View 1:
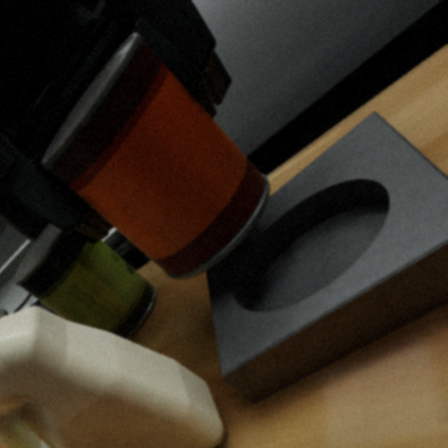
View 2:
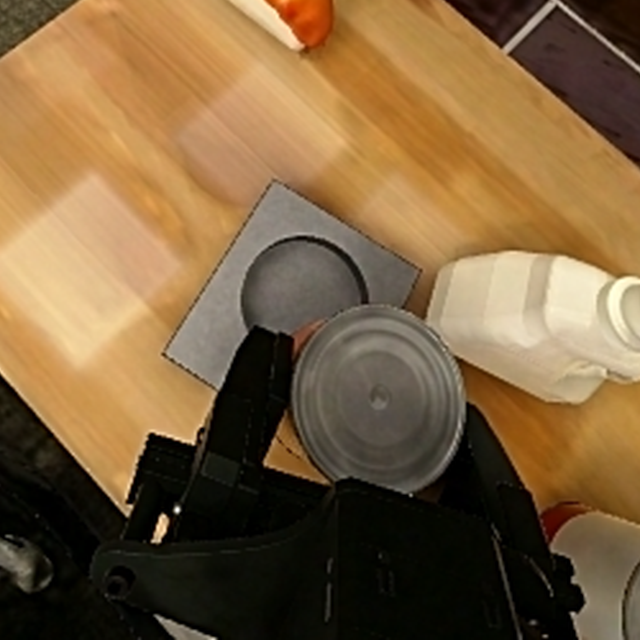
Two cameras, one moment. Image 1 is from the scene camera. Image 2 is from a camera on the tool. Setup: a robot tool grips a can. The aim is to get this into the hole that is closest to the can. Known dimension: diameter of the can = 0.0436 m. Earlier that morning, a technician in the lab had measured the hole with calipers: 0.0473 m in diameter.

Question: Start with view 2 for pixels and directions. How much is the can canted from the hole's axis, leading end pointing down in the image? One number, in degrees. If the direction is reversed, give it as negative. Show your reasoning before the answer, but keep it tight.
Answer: Leading end at (327, 390)
50 mm back along its center line: (368, 395)
If it were straight, that would be at (367, 396)
The difference has a component of 0.8 px up in the image
At about 4.24 px/mm, that's 0.8 / 4.24 = 0.2 mm
Its tail end leans asin(0.2 / 50) = 0° that way
So: 0
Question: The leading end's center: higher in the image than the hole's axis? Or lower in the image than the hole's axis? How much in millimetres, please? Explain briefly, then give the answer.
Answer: Leading end at (327, 390), hole at (305, 300)
Gap along the axis ≈ 12.2 mm
Pushed straight in, it lands at (319, 389)
Its miss has a component of 89.5 px down in the image
Scale that way ≈ 2.97 px/mm
Offset = 89.5 / 2.97 = 30.1 mm
So: 30.1 mm lower
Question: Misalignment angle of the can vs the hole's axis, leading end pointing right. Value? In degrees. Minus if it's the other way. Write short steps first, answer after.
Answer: Leading end at (327, 390)
50 mm back along its center line: (368, 395)
If it were straight, that would be at (367, 396)
The difference has a component of 1.5 px right
At about 3.8 px/mm, that's 1.5 / 3.8 = 0.4 mm
Its tail end leans asin(0.4 / 50) = 0° that way
So: 0
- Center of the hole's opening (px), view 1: (301, 246)
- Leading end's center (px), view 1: (214, 229)
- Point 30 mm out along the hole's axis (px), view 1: (239, 178)
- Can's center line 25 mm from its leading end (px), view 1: (165, 181)
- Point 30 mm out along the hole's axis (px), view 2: (321, 290)
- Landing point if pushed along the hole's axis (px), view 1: (236, 251)
